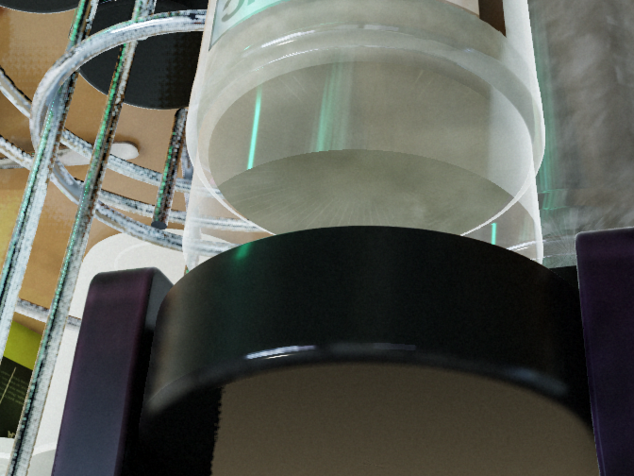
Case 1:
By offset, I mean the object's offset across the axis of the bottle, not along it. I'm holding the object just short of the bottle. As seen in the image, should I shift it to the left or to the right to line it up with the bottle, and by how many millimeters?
To the left, 1.9 mm
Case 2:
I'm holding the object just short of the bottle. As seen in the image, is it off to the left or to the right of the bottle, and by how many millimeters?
To the right, 1.9 mm
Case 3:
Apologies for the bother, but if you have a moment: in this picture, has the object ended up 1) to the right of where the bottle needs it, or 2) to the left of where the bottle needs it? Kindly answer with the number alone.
1
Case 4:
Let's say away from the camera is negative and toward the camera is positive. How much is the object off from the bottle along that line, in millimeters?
+2.1 mm
